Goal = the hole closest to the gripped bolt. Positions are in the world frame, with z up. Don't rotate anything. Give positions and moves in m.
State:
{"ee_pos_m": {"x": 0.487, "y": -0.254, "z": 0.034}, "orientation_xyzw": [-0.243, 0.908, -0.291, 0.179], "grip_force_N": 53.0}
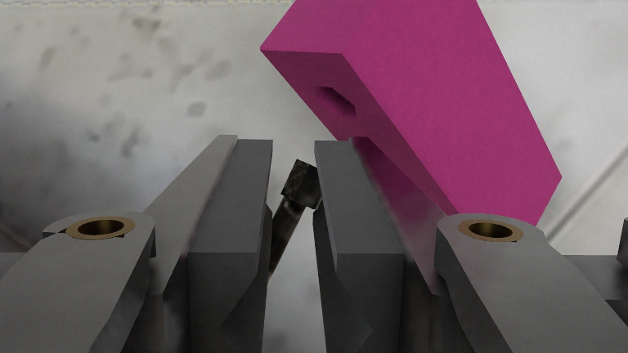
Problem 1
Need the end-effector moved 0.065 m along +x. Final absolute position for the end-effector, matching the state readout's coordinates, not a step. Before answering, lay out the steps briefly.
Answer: Now at {"x": 0.487, "y": -0.254, "z": 0.034}
Move by {"x": 0.065, "y": 0.000, "z": 0.000}
x: 0.487 + 0.065 = 0.552
y: -0.254 + 0.000 = -0.254
z: 0.034 + 0.000 = 0.034
Answer: {"x": 0.552, "y": -0.254, "z": 0.034}
